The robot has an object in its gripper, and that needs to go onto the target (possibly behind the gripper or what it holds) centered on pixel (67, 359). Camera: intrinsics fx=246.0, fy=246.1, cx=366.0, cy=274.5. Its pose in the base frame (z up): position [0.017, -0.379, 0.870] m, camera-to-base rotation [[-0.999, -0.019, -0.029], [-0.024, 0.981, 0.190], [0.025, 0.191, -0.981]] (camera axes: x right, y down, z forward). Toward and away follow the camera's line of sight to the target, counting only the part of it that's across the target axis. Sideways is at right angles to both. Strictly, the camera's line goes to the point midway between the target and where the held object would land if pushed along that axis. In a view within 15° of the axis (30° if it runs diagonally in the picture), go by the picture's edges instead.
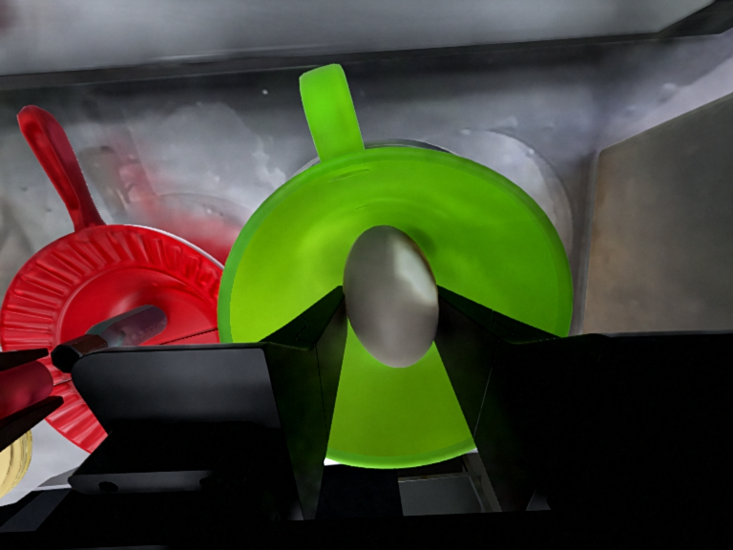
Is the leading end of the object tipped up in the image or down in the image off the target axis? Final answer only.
down

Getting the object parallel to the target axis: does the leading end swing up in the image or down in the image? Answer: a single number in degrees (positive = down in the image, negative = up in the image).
-7

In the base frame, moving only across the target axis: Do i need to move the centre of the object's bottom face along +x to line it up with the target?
no

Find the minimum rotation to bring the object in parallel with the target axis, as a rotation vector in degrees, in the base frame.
[-2, -12, 0]

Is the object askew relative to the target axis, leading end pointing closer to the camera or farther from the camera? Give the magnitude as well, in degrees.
closer, 10°

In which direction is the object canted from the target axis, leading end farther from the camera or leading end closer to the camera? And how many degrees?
closer, 10°

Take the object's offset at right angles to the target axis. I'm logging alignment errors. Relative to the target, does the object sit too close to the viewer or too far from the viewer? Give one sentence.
It sits too far from the viewer.

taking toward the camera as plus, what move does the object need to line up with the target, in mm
+5 mm

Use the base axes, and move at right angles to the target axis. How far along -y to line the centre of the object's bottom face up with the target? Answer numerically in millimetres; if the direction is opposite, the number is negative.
4

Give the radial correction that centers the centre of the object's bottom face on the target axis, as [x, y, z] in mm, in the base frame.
[-3.5, -4.4, 0.0]

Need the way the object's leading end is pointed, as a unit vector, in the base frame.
[-0.20, 0.03, -0.98]
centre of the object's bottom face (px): (38, 378)
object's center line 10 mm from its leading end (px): (4, 391)
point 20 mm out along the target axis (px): (13, 383)
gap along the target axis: 10 mm
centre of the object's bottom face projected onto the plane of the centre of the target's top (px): (62, 367)
